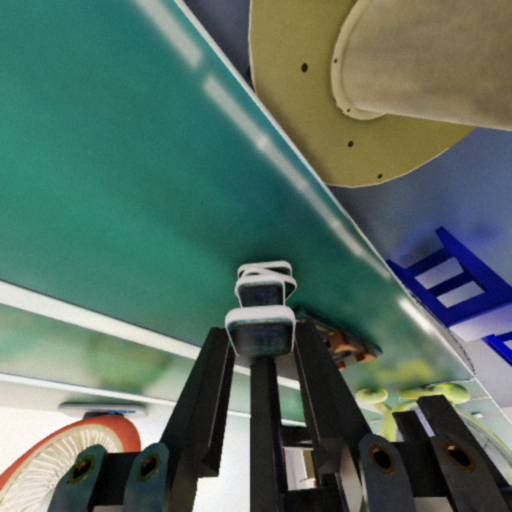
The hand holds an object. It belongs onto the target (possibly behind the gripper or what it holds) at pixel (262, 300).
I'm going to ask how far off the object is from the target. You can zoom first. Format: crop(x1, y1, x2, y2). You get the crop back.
crop(140, 210, 320, 390)
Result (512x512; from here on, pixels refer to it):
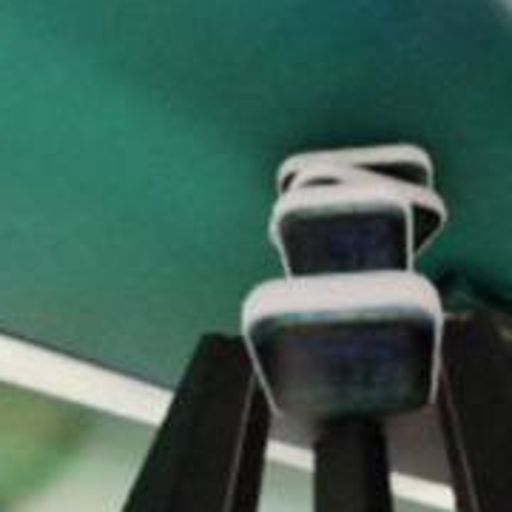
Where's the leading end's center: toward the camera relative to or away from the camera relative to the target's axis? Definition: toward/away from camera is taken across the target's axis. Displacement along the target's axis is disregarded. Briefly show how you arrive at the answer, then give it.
Leading end at (345, 323), target at (347, 258)
Gap along the axis ≈ 30.6 mm
Pushed straight on, it lands at (339, 214)
Its miss has a component of 44.1 px toward the camera
Scale that way ≈ 2.29 px/mm
Offset = 44.1 / 2.29 = 19.3 mm
Answer: toward
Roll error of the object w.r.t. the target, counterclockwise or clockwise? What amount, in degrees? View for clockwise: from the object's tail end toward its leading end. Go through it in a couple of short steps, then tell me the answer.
Across its leading end, its midline runs from (275, 327) to (416, 318)
Matched to the target, that would run from (275, 328) to (416, 317)
So it's rolled about 1° clockwise
Answer: 1° clockwise
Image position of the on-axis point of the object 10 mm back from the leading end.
(347, 368)
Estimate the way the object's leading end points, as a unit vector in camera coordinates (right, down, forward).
[-0.02, -0.65, 0.76]
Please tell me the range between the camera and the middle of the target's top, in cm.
15.6 cm
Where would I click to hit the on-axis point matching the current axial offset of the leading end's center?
(354, 364)
